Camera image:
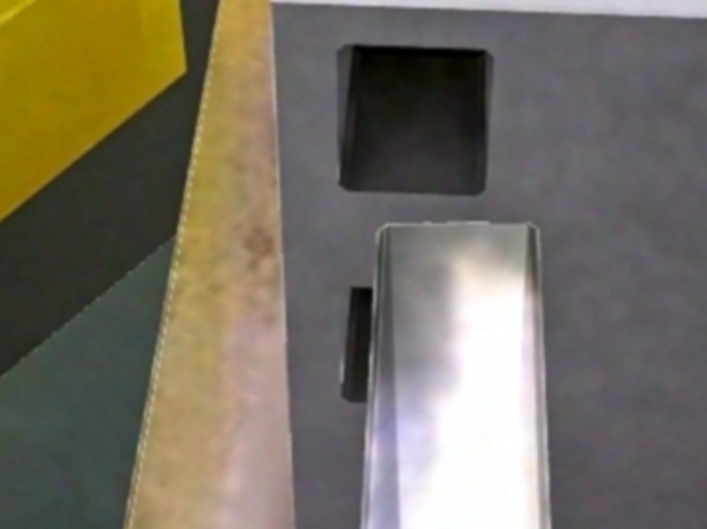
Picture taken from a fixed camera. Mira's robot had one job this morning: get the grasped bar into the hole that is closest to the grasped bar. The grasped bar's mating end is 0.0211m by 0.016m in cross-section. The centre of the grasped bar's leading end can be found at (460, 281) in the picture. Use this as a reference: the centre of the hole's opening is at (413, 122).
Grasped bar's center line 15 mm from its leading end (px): (460, 407)
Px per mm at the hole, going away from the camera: 6.5
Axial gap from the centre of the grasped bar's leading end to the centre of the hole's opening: 2.47 cm
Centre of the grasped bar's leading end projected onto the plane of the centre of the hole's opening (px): (463, 121)
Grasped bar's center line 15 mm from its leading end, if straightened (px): (458, 397)
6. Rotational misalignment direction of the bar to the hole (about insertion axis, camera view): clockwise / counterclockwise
counterclockwise
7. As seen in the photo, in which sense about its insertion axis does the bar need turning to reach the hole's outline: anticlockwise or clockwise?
clockwise
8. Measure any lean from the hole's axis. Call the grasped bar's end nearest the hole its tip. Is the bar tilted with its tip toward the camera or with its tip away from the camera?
It's tilted 6.1° with its tip toward the camera.
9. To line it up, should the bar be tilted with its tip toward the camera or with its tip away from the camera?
Tilt it 6.1° with its tip away from the camera.
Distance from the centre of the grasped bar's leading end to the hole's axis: 0.58 cm
